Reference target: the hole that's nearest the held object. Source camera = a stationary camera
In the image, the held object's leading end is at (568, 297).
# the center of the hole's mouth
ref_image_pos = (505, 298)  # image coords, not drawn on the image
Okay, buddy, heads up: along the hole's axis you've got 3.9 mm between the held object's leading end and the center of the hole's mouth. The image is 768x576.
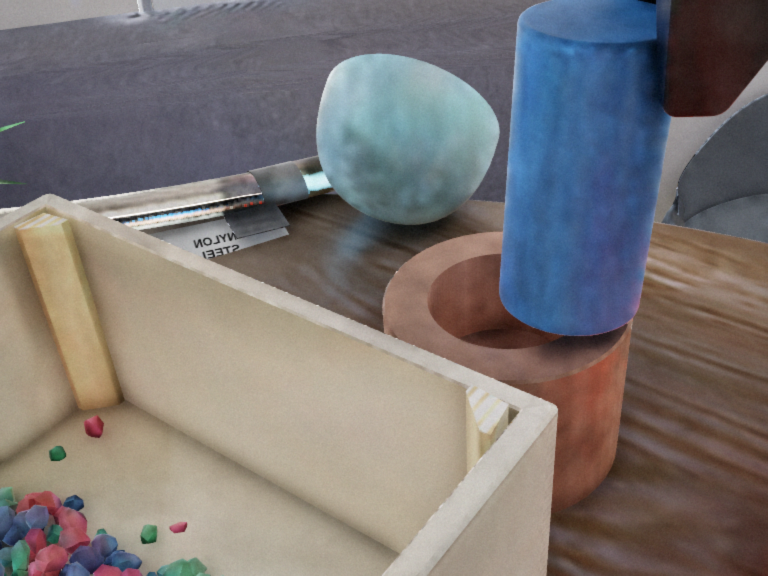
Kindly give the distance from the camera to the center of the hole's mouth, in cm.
20.7 cm
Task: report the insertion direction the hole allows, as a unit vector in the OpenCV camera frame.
[0.06, 0.80, 0.59]
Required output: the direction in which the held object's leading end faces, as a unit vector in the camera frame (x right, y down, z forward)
[0.01, 0.84, 0.54]
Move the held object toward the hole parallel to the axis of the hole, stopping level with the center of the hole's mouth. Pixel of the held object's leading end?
(567, 311)
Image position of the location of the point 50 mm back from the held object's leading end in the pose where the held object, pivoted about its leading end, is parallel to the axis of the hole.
(583, 78)
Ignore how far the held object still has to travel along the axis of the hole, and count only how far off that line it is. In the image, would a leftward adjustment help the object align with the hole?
Yes
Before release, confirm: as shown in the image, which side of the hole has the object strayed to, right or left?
Right
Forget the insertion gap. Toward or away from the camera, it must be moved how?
Away from the camera
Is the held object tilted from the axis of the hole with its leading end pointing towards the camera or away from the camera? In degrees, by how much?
towards, 4°
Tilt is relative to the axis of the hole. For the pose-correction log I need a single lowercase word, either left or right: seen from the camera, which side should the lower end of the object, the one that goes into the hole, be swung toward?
right
